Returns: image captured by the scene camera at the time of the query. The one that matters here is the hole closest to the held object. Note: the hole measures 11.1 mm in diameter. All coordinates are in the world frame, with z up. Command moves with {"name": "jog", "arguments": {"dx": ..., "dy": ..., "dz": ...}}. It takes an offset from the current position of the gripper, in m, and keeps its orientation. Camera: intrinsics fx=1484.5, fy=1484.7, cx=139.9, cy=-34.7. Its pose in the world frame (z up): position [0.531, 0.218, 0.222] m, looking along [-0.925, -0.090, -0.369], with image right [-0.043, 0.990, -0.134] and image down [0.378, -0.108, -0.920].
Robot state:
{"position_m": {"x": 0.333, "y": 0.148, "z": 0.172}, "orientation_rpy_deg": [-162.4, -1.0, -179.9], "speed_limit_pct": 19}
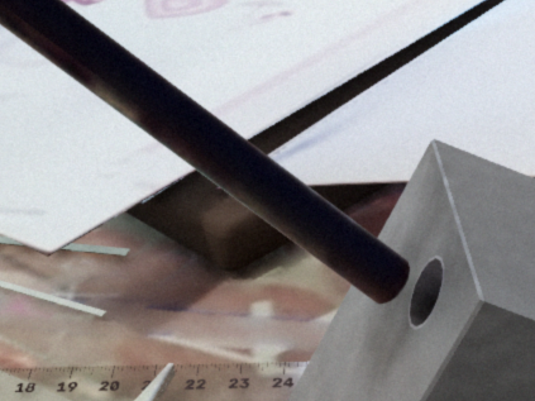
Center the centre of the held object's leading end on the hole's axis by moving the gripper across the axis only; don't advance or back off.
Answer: {"name": "jog", "arguments": {"dx": 0.002, "dy": 0.001, "dz": 0.002}}
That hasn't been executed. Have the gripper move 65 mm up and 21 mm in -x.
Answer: {"name": "jog", "arguments": {"dx": -0.021, "dy": 0.000, "dz": 0.065}}
